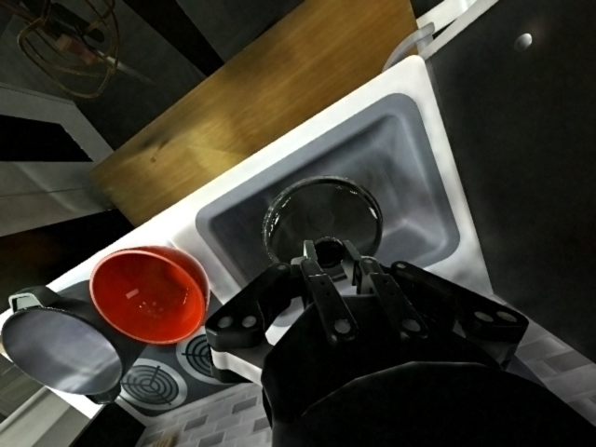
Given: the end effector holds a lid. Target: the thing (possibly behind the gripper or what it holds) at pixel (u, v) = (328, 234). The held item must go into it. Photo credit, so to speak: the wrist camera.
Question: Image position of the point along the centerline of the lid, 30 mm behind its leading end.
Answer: (327, 251)
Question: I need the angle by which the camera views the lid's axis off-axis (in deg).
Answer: 31°
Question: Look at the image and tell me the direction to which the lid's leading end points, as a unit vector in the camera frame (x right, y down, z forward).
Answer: [-0.02, -0.44, 0.90]
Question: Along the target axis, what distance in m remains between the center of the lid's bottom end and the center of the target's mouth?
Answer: Hard to tell at this size: about 0.0120 to 0.0350 m. A closer look would settle it.
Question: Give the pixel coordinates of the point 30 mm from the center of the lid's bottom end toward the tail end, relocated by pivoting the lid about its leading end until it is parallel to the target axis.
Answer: (325, 247)
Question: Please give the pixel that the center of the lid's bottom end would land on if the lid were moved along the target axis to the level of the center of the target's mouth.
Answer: (320, 228)
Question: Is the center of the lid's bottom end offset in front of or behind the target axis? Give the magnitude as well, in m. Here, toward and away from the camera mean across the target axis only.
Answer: in front, 0.0090 m
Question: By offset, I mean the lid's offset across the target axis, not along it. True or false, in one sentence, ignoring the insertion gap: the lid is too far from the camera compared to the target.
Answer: False, it is not too far from the camera.
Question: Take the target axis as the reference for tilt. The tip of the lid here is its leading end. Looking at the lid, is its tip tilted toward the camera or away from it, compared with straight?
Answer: toward
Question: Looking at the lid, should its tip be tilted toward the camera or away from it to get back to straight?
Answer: away
